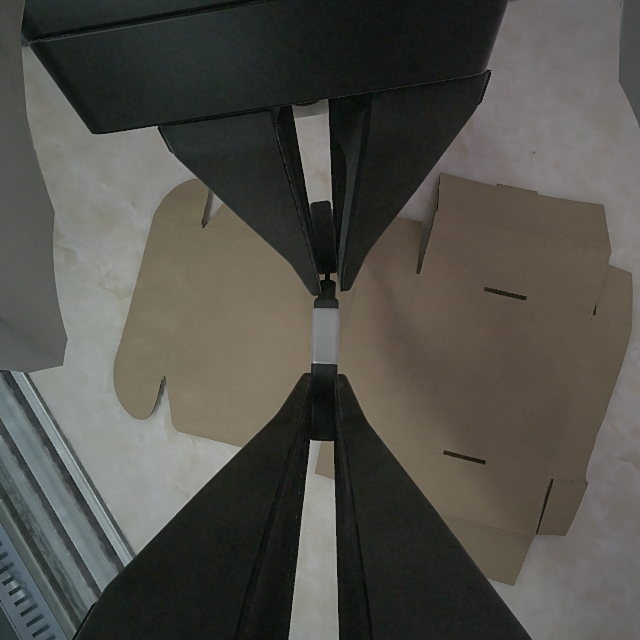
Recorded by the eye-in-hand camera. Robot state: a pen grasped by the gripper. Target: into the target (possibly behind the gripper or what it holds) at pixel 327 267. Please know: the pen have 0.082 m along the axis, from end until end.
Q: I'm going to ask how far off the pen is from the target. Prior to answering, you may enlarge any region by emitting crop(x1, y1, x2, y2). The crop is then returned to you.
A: crop(290, 230, 400, 340)
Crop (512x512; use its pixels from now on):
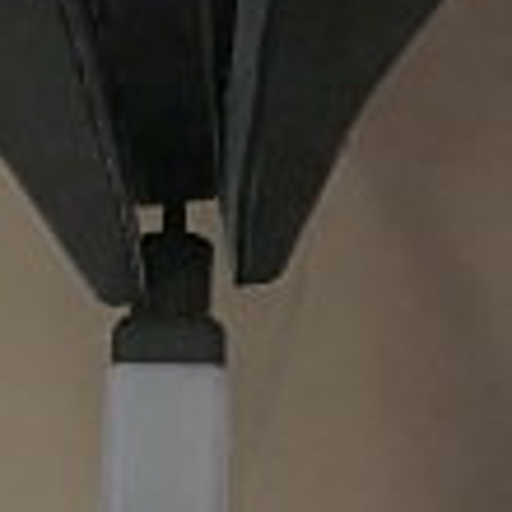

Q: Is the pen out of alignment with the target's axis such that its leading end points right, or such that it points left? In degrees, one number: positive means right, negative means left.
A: +8

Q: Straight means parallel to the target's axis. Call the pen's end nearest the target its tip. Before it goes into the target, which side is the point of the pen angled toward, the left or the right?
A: It's angled toward the right.

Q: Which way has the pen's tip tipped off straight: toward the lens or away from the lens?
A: Toward the lens, by 4°.

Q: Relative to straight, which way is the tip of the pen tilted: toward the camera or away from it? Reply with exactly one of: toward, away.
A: toward

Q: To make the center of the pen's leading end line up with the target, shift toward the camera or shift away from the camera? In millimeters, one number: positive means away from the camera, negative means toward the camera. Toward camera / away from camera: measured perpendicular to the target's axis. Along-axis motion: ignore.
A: -0.4

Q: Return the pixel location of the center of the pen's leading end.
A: [175, 192]

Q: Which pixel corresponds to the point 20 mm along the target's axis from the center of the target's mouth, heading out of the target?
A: [195, 332]

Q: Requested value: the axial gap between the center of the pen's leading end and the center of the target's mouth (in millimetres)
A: 2.0

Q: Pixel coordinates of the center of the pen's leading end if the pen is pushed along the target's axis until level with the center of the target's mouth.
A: [173, 177]
